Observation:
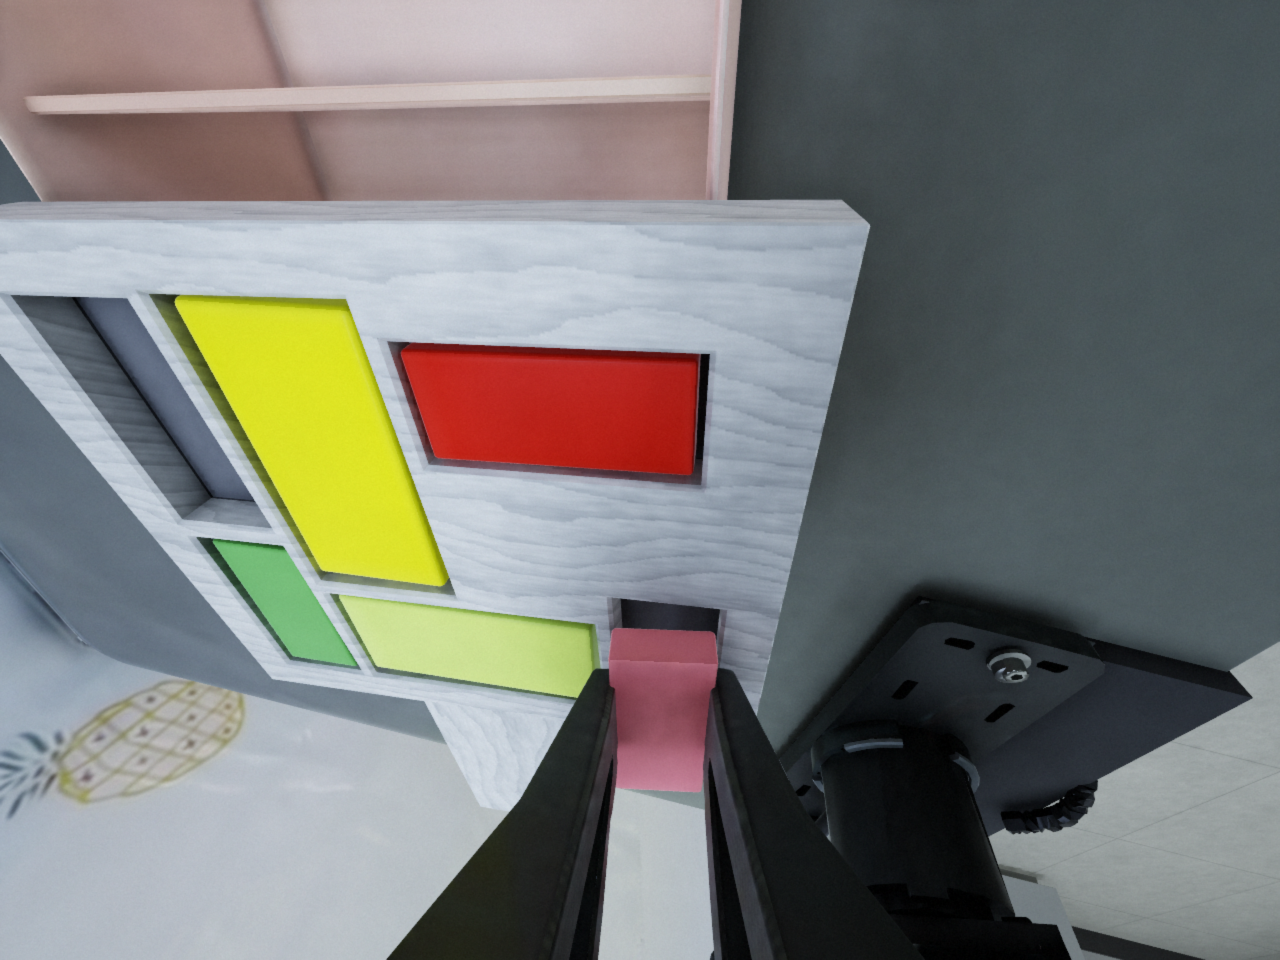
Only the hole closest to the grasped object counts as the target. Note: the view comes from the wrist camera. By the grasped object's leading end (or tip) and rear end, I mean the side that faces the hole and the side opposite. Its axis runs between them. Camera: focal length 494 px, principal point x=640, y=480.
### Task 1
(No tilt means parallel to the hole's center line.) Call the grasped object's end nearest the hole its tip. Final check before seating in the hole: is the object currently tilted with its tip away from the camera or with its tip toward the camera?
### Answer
It is tilted with its tip 5° away from the camera.
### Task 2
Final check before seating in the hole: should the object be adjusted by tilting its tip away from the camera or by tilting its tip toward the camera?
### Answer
It should be adjusted by tilting its tip 5° toward the camera.
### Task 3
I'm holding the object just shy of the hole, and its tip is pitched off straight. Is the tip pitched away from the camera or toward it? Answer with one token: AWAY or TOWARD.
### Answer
AWAY
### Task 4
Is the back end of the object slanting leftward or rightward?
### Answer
It slants rightward.
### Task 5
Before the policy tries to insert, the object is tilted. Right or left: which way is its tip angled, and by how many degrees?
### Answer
Left, 6 degrees
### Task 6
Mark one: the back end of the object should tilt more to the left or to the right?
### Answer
left
